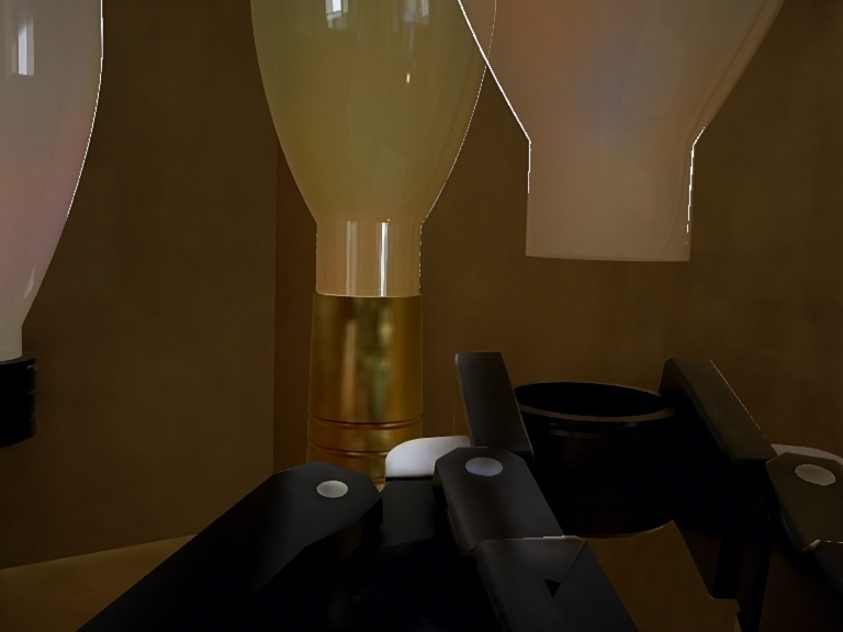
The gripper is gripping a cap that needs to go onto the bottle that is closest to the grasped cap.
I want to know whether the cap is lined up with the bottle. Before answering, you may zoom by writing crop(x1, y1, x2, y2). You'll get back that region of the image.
crop(360, 170, 810, 620)
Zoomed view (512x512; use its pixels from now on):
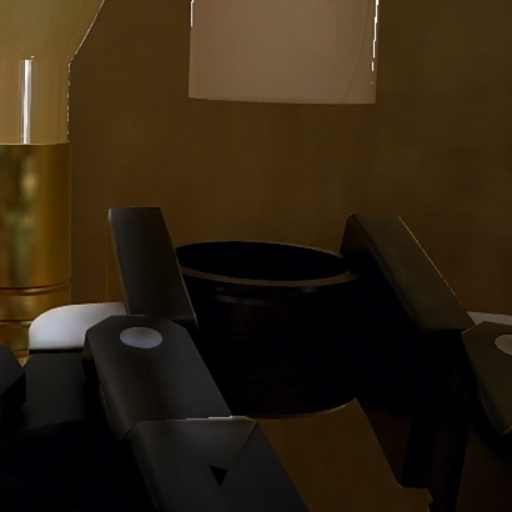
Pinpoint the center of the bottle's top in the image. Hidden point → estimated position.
[280, 99]
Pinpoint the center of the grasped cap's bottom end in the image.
[258, 259]
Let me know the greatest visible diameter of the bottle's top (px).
185
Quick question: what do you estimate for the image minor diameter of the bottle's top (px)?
7
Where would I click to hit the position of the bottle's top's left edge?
[187, 96]
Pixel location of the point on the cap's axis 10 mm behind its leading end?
[254, 328]
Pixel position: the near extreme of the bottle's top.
[280, 102]
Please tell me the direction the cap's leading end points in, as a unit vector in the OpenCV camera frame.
[0.03, -0.99, -0.14]
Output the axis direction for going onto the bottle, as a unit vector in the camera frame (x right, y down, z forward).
[0.03, -1.00, -0.10]
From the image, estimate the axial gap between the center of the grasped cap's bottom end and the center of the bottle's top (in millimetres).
22.5
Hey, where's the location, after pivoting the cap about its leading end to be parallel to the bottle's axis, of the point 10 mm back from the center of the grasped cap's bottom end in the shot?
[255, 329]
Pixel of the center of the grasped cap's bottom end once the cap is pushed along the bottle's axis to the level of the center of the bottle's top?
[265, 98]
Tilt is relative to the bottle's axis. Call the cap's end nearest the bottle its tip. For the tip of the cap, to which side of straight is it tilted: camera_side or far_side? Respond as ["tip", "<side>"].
["tip", "camera_side"]
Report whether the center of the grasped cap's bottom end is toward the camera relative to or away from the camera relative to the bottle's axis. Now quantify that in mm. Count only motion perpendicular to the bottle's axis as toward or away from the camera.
Unclear from this view: probably between 1.0 mm toward and 20.0 mm away. A closer look or another angle would help.
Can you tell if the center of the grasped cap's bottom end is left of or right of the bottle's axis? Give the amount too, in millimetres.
2.1 mm left
